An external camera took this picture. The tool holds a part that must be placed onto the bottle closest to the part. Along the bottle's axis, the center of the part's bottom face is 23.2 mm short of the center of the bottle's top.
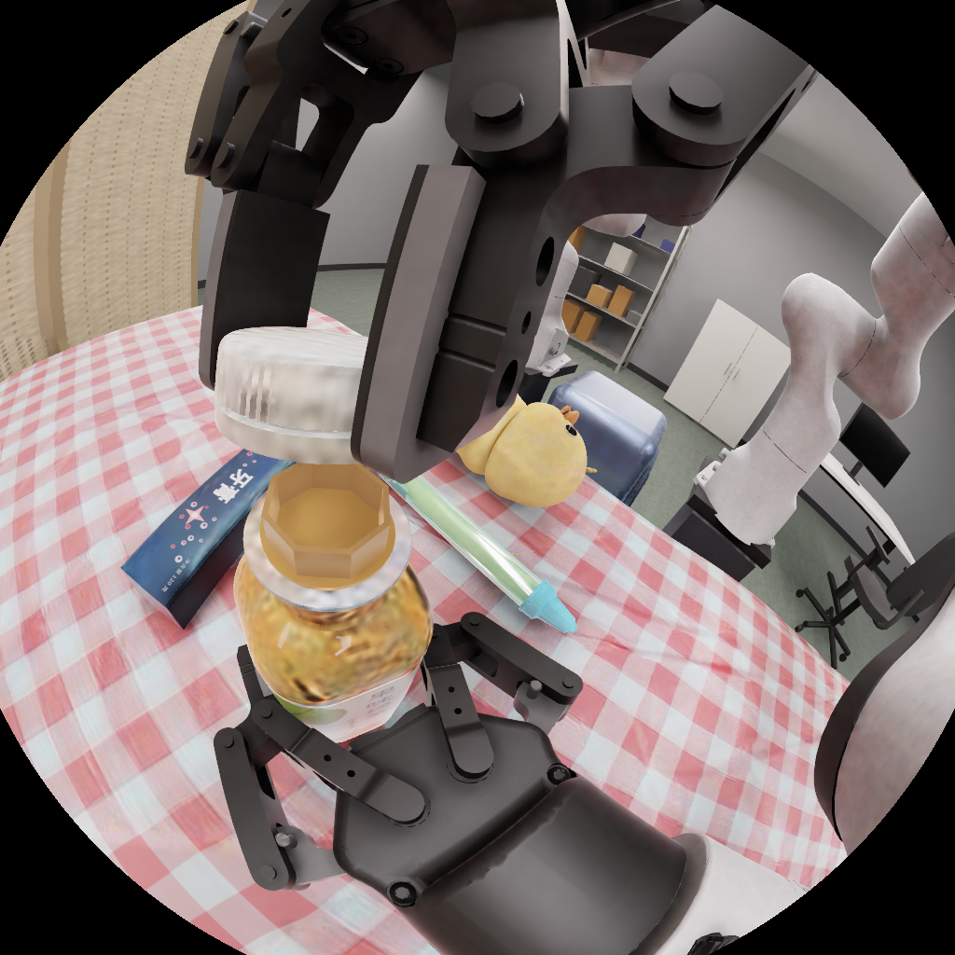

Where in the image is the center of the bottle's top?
x=327, y=499
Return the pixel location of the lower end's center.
x=316, y=418
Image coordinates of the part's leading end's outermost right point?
x=413, y=427
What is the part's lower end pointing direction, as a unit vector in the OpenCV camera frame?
[-0.26, 0.87, 0.41]
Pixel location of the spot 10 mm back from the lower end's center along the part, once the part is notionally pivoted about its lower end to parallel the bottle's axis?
x=319, y=366
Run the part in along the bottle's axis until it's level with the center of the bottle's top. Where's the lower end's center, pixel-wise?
x=316, y=508
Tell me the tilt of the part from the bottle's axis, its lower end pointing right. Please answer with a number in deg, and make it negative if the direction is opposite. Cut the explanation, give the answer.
-4
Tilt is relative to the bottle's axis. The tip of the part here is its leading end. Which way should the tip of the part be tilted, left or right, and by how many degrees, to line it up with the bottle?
Right, 4 degrees
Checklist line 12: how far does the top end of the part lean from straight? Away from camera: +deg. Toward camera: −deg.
15°
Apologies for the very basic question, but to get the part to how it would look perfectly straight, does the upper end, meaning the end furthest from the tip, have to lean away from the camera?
No
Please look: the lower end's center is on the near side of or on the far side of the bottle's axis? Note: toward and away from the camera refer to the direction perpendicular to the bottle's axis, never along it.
near side
